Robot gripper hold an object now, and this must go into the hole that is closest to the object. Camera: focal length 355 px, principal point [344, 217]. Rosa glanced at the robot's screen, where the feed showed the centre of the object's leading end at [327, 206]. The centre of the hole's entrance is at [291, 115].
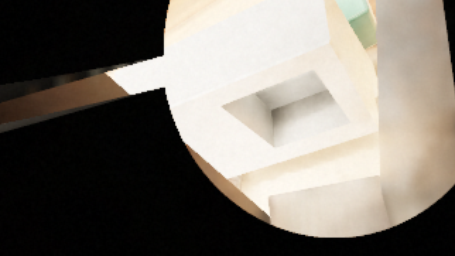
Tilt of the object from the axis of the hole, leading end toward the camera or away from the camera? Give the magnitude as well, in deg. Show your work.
If it were straight, the object would be seen about 71° from end-on
It's seen about 66° from end-on
Its tail end leans 71 - 66 = 5° toward the camera, so its leading end points away from the camera
Final answer: Away, 5°
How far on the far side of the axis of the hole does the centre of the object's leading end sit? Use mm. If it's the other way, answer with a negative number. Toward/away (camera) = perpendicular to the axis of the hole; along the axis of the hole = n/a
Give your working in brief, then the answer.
Leading end at [327, 206], hole at [291, 115]
Gap along the axis ≈ 36.0 mm
Pushed straight in, it lands at [313, 102]
Its miss has a component of 10.5 px toward the camera
Scale that way ≈ 1.79 px/mm
Offset = 10.5 / 1.79 = 5.9 mm
Final answer: -5.9
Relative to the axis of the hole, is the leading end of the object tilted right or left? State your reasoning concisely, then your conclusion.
Leading end at [327, 206]
10 mm back along its center line: [333, 237]
If it were straight, that would be at [331, 238]
The difference has a component of 2.0 px right
At about 3.47 px/mm, that's 2.0 / 3.47 = 0.6 mm
Its tail end leans asin(0.6 / 10) = 3° that way, so its leading end points left
Final answer: Left
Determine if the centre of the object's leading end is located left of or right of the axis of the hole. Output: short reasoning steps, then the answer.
Leading end at [327, 206], hole at [291, 115]
Gap along the axis ≈ 36.0 mm
Pushed straight in, it lands at [313, 102]
Its miss has a component of 23.6 px right
Scale that way ≈ 3.01 px/mm
Offset = 23.6 / 3.01 = 7.8 mm
Final answer: Right
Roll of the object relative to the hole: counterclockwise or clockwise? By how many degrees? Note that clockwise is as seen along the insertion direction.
Clockwise, 21°
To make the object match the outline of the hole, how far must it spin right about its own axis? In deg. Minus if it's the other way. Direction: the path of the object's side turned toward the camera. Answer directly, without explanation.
-21
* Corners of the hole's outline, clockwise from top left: [219, 106], [313, 69], [351, 122], [274, 148]
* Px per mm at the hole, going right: 3.0
